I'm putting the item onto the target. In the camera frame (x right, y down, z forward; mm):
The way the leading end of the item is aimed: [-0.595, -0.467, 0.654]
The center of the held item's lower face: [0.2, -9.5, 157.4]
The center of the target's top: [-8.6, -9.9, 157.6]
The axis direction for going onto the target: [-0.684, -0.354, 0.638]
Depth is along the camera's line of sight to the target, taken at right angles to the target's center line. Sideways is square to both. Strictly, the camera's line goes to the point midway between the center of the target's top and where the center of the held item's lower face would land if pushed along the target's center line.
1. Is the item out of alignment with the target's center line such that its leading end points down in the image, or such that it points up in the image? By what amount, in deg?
8° up

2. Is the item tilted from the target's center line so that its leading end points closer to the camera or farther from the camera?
farther

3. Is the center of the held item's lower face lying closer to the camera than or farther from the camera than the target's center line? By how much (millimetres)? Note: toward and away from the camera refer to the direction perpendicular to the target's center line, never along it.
5.2 mm farther
